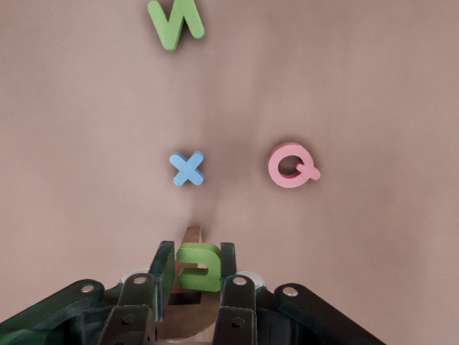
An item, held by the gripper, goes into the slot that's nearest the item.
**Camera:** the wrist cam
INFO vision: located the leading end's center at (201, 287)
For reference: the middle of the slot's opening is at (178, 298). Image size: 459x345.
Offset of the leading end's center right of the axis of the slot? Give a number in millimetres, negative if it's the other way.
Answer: 13

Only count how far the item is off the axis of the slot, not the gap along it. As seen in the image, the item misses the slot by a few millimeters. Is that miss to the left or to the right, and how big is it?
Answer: To the right, 13 mm

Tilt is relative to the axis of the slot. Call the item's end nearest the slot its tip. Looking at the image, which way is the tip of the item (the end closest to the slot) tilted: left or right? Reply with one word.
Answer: left

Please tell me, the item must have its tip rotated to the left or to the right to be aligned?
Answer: To the right.

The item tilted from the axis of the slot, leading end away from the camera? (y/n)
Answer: no

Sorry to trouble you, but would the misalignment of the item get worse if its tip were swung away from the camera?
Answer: No

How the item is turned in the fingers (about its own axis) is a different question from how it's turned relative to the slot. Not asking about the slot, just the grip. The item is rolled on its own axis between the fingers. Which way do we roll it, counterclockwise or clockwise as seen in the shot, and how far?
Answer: Counterclockwise, 7°

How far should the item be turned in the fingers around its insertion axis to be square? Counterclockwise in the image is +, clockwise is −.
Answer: 7°

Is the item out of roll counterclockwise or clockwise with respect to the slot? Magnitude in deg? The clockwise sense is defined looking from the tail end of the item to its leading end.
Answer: clockwise, 5°
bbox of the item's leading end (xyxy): [180, 282, 221, 292]
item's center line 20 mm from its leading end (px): (199, 251)
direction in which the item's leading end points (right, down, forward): [0.04, 0.99, 0.12]
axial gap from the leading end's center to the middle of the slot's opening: 6 mm
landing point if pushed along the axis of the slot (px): (202, 296)
